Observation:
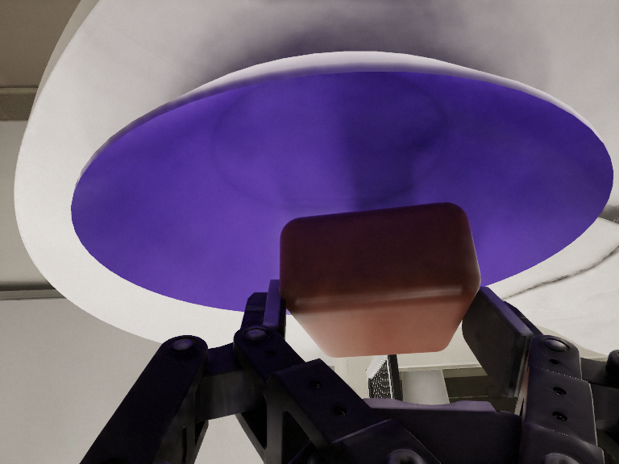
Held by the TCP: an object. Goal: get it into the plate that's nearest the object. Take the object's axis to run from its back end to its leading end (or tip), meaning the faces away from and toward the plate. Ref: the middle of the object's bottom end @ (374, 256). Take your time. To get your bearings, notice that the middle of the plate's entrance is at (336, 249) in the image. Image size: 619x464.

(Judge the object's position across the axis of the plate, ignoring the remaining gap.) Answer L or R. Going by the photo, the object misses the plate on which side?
R

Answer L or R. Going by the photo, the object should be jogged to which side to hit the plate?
L

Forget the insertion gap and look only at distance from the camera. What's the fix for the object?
Move it toward the camera.

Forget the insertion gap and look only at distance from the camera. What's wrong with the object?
Too far from the camera.

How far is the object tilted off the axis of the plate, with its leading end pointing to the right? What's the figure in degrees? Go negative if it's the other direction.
1

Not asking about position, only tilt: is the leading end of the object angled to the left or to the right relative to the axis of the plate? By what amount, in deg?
right, 1 degree

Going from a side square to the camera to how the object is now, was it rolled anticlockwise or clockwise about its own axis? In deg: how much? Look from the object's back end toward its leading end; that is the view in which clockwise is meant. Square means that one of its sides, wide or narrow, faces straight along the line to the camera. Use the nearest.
0 degrees
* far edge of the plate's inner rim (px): (348, 310)
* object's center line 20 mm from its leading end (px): (379, 300)
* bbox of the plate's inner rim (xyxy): [76, 73, 606, 312]
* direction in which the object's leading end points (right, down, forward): [-0.03, -0.90, 0.44]
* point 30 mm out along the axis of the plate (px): (341, 319)
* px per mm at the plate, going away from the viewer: 0.9

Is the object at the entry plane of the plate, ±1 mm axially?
yes
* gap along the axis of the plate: 0.8 mm
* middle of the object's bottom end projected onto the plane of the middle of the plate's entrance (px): (374, 255)
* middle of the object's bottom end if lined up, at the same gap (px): (336, 251)
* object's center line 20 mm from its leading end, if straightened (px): (380, 300)
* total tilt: 1 degree
